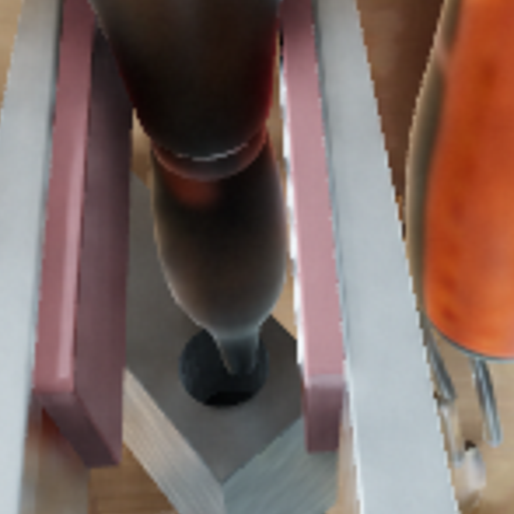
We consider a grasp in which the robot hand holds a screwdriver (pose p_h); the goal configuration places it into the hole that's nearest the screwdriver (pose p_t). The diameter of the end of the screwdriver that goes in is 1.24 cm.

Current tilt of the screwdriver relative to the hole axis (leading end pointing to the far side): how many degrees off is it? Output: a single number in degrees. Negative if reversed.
3
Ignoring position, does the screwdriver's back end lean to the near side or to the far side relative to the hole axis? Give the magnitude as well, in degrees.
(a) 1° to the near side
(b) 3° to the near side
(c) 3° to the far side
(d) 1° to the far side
b
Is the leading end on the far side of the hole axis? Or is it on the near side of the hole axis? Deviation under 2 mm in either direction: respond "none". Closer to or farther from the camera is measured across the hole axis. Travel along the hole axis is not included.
none
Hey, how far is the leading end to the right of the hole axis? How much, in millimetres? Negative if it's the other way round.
2.5
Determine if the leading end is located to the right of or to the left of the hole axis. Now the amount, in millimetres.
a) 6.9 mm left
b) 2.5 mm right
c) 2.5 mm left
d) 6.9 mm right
b
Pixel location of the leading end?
[240, 365]
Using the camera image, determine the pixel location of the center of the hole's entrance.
[224, 364]
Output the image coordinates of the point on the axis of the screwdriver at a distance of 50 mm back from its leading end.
[214, 172]
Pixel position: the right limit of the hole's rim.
[270, 357]
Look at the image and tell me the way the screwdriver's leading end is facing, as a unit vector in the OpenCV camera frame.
[0.03, 0.66, 0.75]
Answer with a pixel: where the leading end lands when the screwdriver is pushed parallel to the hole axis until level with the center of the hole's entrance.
[240, 365]
